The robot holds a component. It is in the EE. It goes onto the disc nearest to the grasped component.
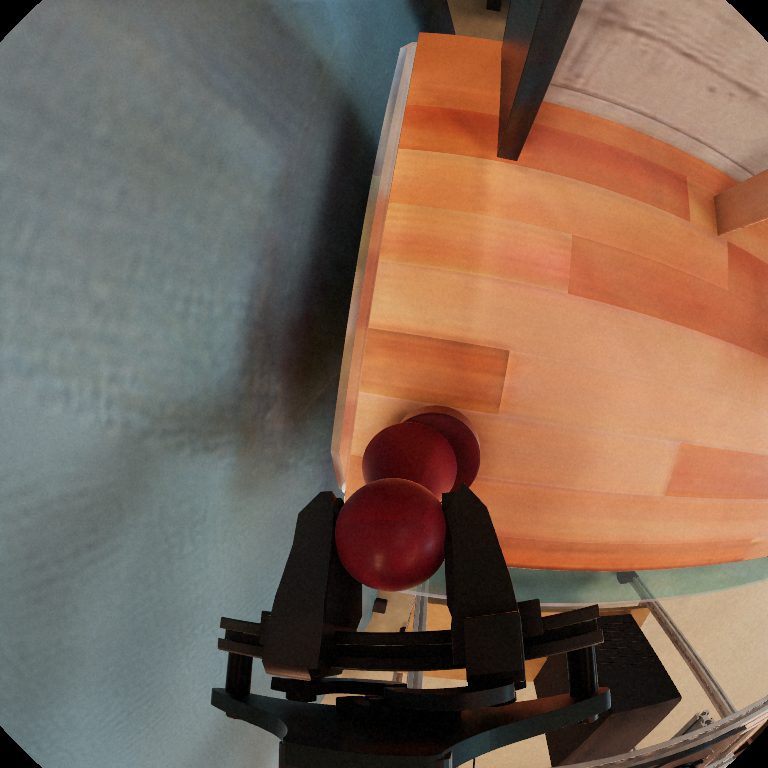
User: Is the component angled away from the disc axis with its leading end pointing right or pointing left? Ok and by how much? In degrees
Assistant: right, 1 degree
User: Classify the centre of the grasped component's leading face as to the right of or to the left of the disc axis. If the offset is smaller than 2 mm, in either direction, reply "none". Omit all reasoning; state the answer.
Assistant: left
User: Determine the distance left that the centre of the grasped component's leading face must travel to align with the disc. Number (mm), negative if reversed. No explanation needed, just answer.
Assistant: -9.1
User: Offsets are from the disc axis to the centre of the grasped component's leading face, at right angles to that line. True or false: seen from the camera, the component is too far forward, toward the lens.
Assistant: False
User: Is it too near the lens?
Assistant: No
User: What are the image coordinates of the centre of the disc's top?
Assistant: (432, 460)
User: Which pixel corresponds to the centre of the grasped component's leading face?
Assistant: (409, 467)
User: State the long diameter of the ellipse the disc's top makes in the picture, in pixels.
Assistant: 98 px
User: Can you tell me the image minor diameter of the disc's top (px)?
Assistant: 91 px
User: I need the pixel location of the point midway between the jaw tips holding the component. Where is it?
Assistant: (395, 502)
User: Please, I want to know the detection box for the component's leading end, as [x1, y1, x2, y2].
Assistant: [362, 421, 456, 509]
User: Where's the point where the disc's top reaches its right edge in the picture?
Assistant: (480, 465)
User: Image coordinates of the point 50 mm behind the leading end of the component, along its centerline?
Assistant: (395, 526)
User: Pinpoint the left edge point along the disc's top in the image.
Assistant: (383, 455)
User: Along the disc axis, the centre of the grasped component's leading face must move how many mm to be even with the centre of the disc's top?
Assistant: 0.5 mm
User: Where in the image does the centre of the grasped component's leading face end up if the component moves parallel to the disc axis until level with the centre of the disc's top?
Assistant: (409, 467)
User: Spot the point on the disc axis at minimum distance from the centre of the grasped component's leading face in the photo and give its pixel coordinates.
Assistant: (432, 461)
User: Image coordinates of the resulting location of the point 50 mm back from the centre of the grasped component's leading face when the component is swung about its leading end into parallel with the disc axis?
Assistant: (397, 526)
